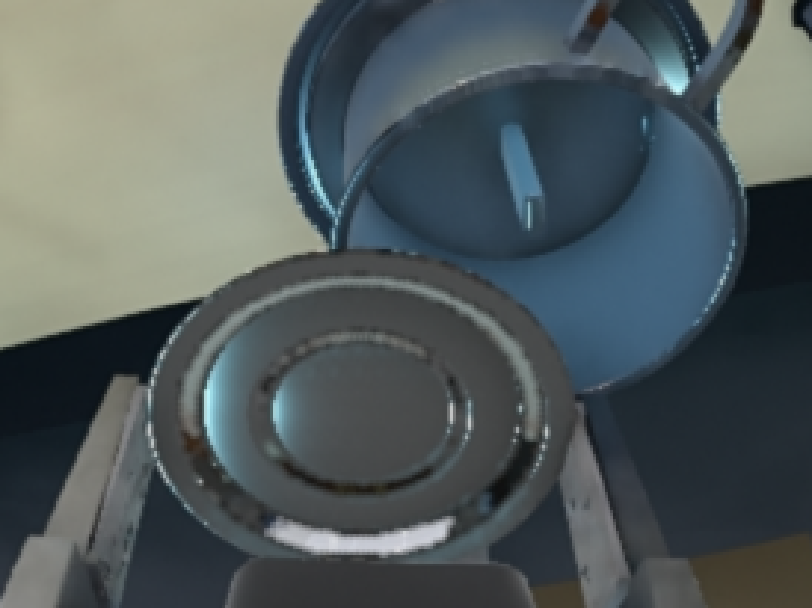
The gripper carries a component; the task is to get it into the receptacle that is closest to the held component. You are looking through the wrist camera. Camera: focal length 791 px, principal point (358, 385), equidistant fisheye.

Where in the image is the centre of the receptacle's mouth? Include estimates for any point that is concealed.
(545, 263)

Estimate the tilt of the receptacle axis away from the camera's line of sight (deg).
39°

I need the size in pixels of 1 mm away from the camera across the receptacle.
4.9

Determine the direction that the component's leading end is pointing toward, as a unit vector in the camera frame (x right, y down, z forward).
[0.01, -0.61, 0.79]

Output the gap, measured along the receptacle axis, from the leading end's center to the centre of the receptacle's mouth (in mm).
7 mm

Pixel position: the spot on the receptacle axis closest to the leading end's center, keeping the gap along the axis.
(553, 291)

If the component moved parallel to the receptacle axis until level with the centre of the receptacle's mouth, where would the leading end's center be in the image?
(360, 385)

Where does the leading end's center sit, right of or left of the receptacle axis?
Left

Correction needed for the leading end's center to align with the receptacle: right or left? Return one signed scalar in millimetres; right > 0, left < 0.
+34

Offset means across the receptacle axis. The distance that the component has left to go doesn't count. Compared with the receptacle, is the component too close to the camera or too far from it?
Too far

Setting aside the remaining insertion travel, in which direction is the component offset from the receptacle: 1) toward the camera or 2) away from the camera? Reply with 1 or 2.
2

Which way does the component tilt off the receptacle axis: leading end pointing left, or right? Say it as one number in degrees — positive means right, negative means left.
-1

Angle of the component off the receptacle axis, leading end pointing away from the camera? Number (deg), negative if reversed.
+8

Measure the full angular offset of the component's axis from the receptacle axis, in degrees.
8°
